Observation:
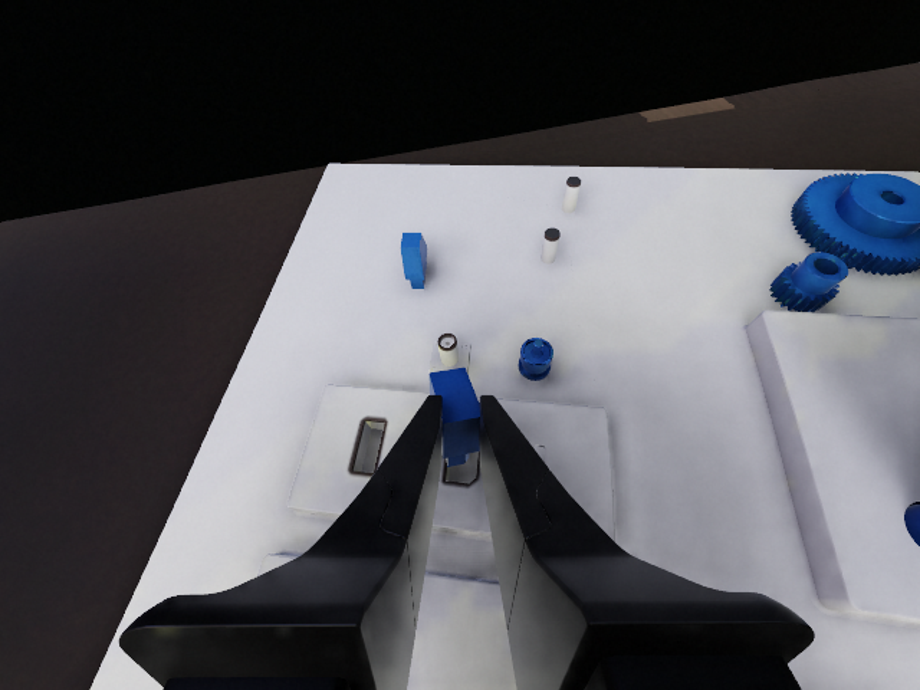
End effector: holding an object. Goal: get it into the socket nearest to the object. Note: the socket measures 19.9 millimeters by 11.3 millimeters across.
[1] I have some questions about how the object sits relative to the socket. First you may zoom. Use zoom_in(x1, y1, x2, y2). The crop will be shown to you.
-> zoom_in(380, 370, 530, 520)
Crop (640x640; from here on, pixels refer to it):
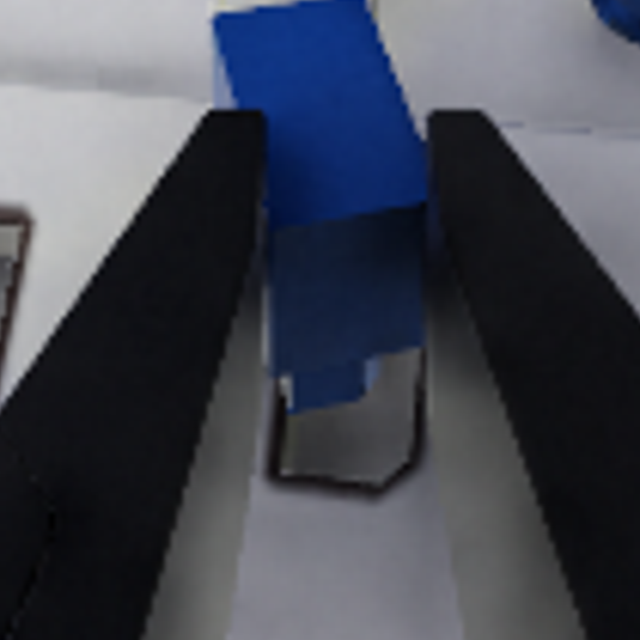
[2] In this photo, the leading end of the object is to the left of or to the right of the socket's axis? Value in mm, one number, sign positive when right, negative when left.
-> -2.3
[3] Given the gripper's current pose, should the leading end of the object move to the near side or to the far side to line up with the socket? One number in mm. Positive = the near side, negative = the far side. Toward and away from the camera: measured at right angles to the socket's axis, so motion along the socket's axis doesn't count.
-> 0.9
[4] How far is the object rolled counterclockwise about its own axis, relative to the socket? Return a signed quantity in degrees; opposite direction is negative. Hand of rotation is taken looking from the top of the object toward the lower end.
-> 21
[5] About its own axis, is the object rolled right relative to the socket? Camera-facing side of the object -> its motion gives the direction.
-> yes
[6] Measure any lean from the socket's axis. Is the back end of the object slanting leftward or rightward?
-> It slants rightward.
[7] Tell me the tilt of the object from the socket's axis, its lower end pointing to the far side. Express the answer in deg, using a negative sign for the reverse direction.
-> -17
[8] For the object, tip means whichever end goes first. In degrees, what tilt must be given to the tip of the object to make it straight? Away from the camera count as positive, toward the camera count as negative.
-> +17°
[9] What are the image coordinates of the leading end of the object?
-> (314, 317)
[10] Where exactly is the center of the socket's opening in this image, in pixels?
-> (355, 364)
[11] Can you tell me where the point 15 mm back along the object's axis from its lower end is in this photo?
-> (317, 200)
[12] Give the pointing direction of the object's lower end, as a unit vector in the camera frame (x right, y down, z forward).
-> [-0.03, 0.76, 0.65]
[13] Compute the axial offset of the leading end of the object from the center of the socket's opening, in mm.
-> 13.9 mm
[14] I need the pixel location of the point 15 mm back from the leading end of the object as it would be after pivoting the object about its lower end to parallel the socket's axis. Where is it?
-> (296, 259)
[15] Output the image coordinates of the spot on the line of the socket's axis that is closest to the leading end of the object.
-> (343, 320)
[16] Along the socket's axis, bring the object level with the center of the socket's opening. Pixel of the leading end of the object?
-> (327, 362)
